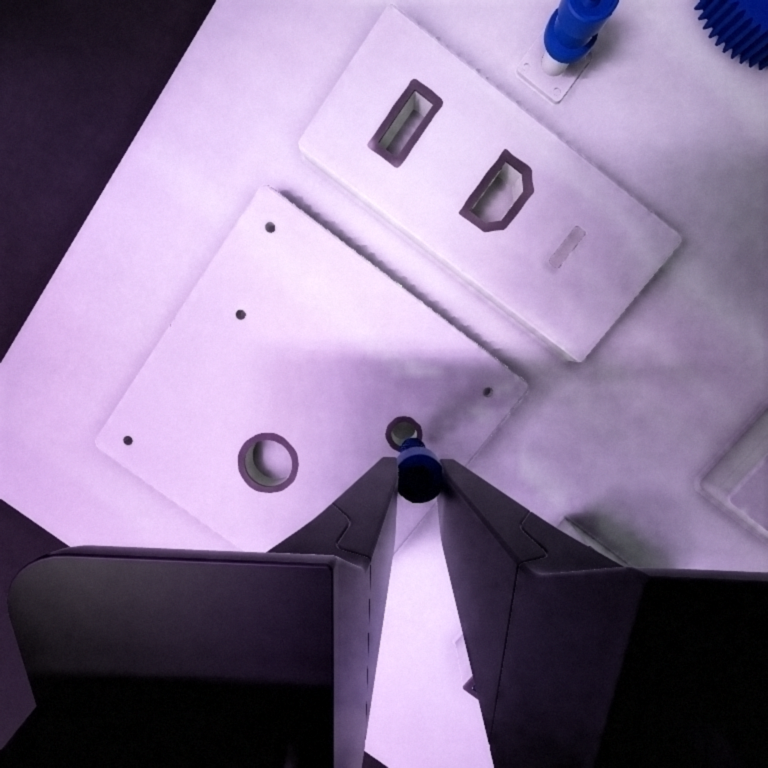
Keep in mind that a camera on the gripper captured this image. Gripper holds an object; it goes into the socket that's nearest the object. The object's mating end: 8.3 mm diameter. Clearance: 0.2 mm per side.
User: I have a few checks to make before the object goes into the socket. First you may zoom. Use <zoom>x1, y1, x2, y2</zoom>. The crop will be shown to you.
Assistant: <zoom>380, 390, 480, 490</zoom>
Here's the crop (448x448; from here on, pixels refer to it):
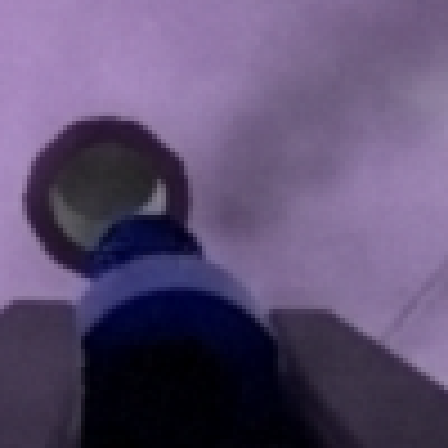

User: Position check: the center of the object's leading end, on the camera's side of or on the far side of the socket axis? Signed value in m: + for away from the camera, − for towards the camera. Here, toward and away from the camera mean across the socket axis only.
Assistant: 0.003

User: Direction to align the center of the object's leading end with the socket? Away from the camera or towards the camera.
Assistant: Towards

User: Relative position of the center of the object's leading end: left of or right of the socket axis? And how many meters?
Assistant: Right, 0.002 m

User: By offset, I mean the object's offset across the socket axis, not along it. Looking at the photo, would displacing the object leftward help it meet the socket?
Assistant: Yes

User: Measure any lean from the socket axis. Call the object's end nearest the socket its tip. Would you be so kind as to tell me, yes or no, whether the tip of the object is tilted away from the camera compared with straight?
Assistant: Yes

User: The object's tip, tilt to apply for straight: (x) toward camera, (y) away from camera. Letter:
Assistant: x

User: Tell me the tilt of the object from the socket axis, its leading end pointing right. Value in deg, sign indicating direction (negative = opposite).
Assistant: -2

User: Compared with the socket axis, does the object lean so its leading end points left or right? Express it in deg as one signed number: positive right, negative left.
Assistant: -2
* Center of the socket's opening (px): (107, 200)
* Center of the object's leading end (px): (146, 267)
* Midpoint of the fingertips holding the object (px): (147, 386)
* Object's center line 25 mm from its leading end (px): (173, 381)
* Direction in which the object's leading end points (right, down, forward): [0.01, -0.10, 1.00]
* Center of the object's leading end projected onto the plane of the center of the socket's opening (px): (143, 237)
